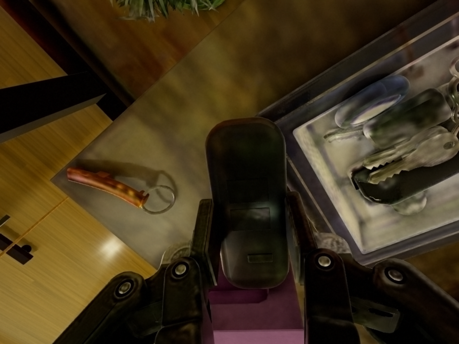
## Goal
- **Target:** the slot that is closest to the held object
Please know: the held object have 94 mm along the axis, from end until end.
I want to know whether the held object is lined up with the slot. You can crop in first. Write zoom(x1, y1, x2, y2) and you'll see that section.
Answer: zoom(150, 84, 410, 344)
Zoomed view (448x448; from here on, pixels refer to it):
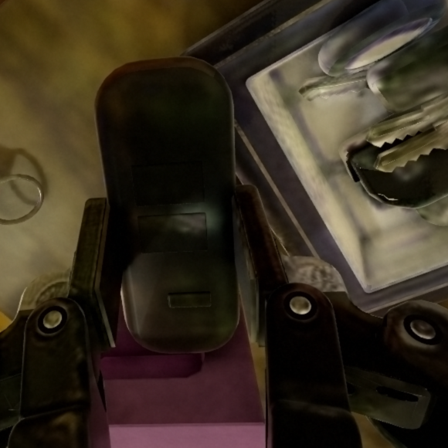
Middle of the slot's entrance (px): (141, 353)
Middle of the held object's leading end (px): (184, 344)
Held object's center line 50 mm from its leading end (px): (171, 211)
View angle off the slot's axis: 38°
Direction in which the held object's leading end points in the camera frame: [0.11, 0.93, 0.36]
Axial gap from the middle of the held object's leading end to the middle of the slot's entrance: 2.4 mm
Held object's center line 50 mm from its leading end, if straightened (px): (170, 222)
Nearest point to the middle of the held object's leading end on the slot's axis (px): (140, 348)
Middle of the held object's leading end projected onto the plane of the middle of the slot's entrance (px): (184, 349)
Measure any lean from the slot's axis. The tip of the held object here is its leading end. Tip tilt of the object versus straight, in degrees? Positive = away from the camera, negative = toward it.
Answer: -6°
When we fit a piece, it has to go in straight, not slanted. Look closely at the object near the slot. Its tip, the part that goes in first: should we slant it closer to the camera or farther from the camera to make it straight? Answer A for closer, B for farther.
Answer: B
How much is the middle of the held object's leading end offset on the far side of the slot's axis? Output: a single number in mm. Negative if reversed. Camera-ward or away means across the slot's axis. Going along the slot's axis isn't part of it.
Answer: -1.3
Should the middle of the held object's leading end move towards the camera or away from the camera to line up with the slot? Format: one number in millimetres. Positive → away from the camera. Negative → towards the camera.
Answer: 1.3
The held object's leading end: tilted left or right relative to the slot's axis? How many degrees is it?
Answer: Left, 1°
